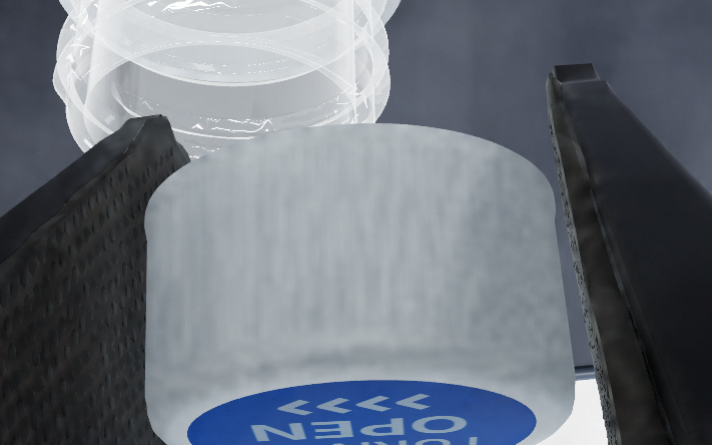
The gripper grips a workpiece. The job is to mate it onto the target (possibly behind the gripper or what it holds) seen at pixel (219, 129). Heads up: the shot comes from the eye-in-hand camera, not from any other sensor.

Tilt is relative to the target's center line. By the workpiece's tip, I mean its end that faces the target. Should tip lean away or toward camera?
away
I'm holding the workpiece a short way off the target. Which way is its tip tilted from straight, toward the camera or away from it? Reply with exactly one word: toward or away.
toward
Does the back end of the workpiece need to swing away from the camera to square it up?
No
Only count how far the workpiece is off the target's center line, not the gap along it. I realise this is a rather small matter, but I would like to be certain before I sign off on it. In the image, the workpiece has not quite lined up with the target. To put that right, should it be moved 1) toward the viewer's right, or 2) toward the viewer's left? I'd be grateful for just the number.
2
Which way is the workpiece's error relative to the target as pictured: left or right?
Right
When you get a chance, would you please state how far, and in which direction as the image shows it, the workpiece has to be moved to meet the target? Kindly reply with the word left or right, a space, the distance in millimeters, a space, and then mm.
left 10 mm
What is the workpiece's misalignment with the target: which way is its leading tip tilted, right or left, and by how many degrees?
Left, 2 degrees
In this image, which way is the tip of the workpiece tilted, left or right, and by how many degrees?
Left, 2 degrees
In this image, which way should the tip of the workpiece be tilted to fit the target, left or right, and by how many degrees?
Right, 2 degrees
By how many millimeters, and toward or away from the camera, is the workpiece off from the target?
1 mm away from the camera.
